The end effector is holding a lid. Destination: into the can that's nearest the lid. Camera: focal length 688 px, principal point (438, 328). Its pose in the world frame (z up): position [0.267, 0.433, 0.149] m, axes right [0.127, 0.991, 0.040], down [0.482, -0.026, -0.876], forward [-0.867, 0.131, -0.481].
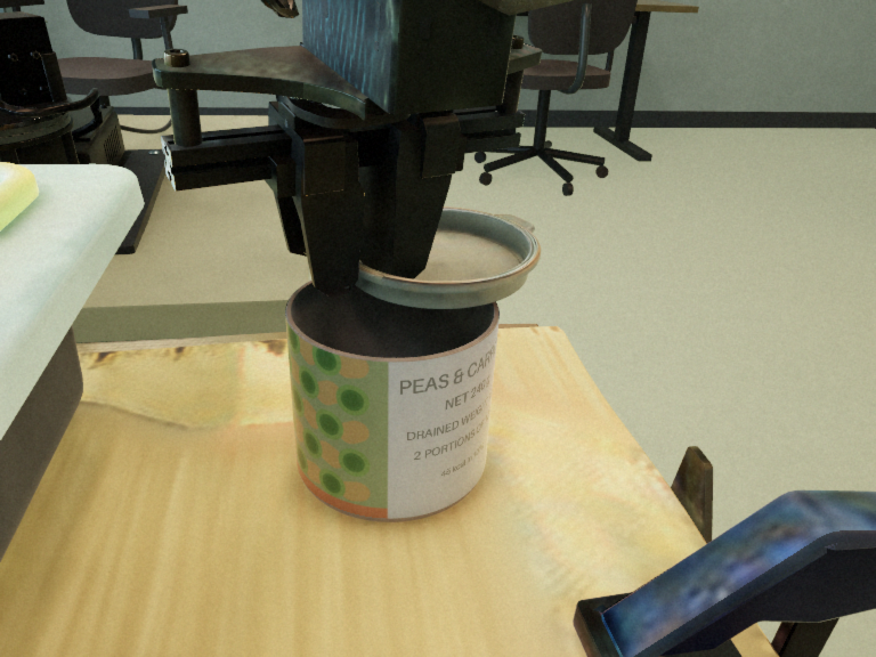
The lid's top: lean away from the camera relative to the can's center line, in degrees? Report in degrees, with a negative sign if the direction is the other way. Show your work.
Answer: If it were straight, the lid would be seen about 66° from end-on
It's seen about 65° from end-on
Its top leans 66 - 65 = 1° nearer to the camera, so its lower end points further from the camera
=> -1
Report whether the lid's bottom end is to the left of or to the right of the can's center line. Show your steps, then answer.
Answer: Lower end at (437, 267), can at (393, 305)
Gap along the axis ≈ 2.6 mm
Pushed straight in, it lands at (437, 274)
Its miss has a component of 42.9 px to the right
Scale that way ≈ 3.21 px/mm
Offset = 42.9 / 3.21 = 13.4 mm
=> Right
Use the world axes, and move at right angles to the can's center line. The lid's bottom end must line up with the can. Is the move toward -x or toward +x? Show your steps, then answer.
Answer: Move to the right ≈ -13.4 mm, along [0.11, 0.99, 0.00]
Move further from the camera ≈ -23.0 mm, along [-0.99, 0.11, 0.00]
x: -13.4 × 0.11 + -23.0 × -0.99 = 21.3 mm
=> +x
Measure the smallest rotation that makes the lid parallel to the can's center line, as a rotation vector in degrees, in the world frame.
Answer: [-1, -1, 0]
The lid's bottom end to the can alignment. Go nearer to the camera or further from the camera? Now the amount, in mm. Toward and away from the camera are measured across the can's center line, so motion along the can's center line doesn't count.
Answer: Nearer, 23.0 mm
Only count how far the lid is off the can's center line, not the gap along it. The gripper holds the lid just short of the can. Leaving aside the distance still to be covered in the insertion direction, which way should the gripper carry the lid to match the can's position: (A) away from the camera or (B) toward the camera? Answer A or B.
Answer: B
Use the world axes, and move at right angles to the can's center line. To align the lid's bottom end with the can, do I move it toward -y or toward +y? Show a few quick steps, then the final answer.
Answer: Move to the right ≈ -13.4 mm, along [0.11, 0.99, 0.00]
Move further from the camera ≈ -23.0 mm, along [-0.99, 0.11, 0.00]
y: -13.4 × 0.99 + -23.0 × 0.11 = -15.8 mm
=> -y
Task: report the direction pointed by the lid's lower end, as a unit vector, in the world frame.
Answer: [-0.01, 0.01, -1.00]
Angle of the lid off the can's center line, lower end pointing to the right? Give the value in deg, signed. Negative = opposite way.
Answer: 1
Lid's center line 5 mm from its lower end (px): (438, 253)
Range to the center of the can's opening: 20.4 cm
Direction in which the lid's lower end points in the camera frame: [-0.03, 0.87, 0.50]
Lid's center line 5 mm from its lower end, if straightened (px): (438, 253)
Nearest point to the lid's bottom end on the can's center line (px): (393, 297)
